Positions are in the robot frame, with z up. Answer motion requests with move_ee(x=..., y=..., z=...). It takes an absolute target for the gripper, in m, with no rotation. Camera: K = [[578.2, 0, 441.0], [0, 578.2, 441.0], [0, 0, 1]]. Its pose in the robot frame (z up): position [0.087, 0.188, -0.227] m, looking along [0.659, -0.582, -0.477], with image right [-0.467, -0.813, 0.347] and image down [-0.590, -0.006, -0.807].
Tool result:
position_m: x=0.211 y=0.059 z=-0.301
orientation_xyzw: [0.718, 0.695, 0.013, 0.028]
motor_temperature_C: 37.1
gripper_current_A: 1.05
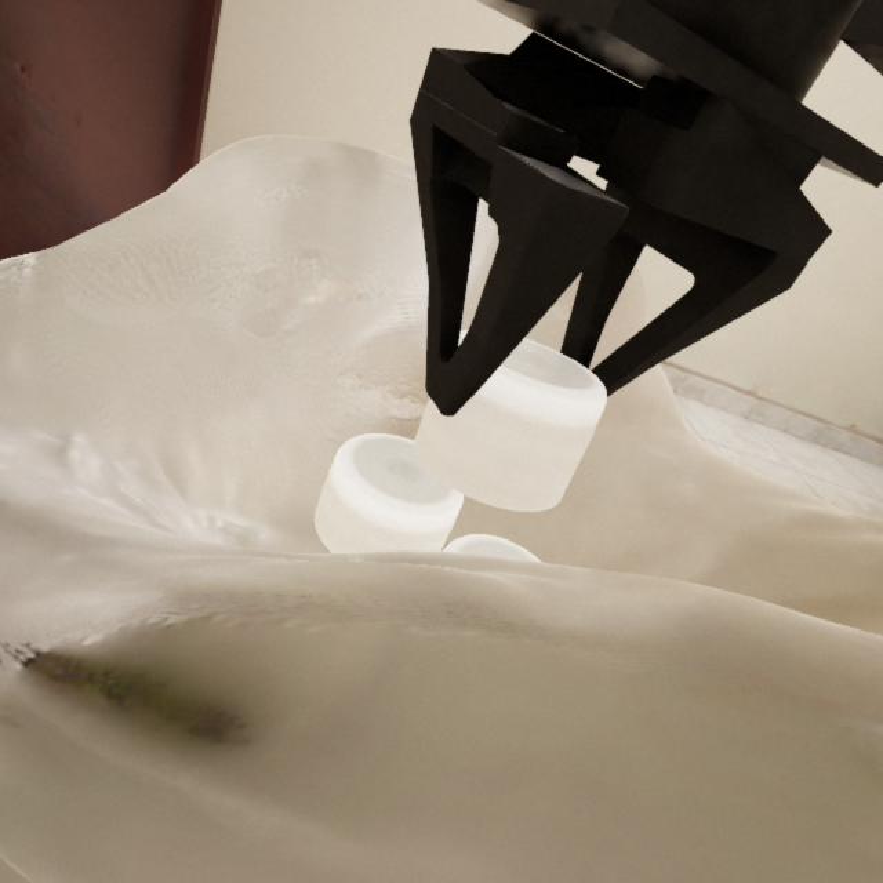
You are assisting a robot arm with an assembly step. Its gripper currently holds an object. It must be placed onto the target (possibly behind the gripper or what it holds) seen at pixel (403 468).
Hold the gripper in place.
move_ee(x=0.211, y=0.059, z=-0.301)
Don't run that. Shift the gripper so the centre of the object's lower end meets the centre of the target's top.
move_ee(x=0.240, y=0.070, z=-0.325)
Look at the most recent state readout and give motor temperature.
37.1 C
